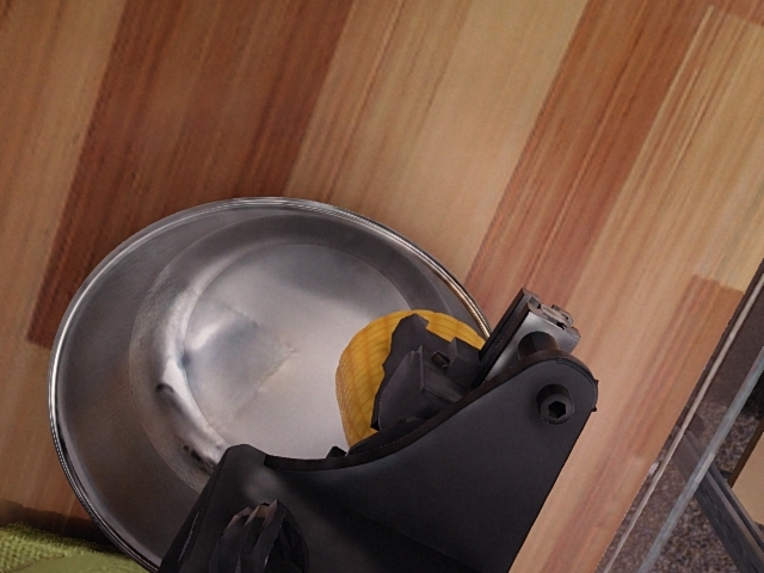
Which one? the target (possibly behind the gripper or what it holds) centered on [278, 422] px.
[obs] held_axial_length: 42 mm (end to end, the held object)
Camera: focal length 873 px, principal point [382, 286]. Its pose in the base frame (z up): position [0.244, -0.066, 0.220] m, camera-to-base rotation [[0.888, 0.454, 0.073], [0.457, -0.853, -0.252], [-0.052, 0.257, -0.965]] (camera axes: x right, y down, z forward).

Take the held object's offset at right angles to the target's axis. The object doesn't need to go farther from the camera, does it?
Yes, it does.

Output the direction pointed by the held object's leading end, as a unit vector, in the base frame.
[-0.04, 0.07, -1.00]

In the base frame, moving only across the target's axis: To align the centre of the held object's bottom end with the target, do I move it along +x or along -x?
-x

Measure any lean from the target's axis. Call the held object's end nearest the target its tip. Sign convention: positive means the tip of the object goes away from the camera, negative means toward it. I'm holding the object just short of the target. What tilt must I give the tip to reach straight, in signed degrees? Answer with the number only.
5

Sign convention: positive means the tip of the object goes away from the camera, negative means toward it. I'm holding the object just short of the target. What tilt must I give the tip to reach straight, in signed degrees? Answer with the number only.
5

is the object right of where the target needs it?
yes

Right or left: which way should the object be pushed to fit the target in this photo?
It should be pushed to the left.

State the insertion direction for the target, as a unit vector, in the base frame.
[0.00, 0.00, -1.00]

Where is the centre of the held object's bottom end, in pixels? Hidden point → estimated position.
[417, 386]

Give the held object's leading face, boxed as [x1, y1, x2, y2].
[335, 309, 500, 459]

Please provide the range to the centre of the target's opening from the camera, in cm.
22.6 cm

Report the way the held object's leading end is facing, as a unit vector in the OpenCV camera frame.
[0.05, -0.34, 0.94]

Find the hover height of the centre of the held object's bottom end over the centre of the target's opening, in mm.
1.7

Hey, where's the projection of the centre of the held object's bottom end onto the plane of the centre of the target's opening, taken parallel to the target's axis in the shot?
[417, 384]
